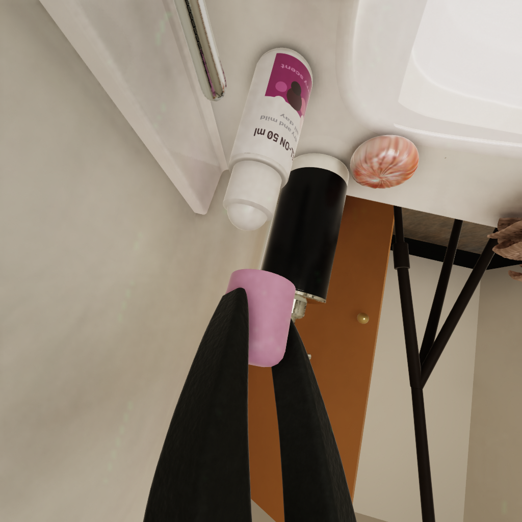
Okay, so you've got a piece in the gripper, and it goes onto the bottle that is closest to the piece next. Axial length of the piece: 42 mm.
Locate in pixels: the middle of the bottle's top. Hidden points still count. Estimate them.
(242, 229)
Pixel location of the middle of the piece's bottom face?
(262, 283)
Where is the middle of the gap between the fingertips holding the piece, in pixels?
(256, 312)
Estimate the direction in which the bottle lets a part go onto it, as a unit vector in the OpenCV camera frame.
[0.24, -0.95, 0.18]
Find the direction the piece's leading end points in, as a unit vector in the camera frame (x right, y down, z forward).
[0.21, -0.88, 0.43]
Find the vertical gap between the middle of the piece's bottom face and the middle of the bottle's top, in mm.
28.0 mm
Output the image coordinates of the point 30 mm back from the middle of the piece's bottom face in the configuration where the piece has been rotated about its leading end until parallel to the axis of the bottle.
(249, 338)
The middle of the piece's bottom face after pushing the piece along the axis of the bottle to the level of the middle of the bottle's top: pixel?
(274, 236)
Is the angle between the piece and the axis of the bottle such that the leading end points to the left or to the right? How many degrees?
0 degrees
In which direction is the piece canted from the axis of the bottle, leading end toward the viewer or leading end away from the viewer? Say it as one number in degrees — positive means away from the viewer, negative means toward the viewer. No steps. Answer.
15
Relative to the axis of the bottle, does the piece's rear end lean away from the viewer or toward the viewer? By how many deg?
toward, 15 degrees
